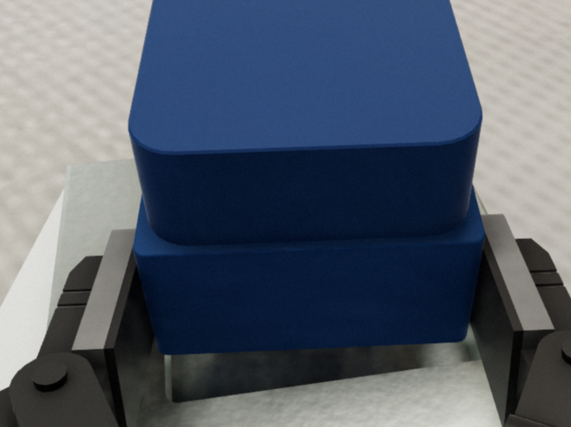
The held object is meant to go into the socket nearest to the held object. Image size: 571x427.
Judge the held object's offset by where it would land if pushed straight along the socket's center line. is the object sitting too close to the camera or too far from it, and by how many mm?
too far from the camera, 2.8 mm

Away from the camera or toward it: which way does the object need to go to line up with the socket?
toward

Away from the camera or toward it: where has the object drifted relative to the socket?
Away from it

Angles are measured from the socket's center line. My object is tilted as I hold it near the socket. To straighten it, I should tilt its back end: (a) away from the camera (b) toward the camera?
a

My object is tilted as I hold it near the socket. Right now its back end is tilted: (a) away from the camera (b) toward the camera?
b

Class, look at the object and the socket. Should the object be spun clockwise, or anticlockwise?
anticlockwise

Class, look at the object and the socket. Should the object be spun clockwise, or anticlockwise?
anticlockwise
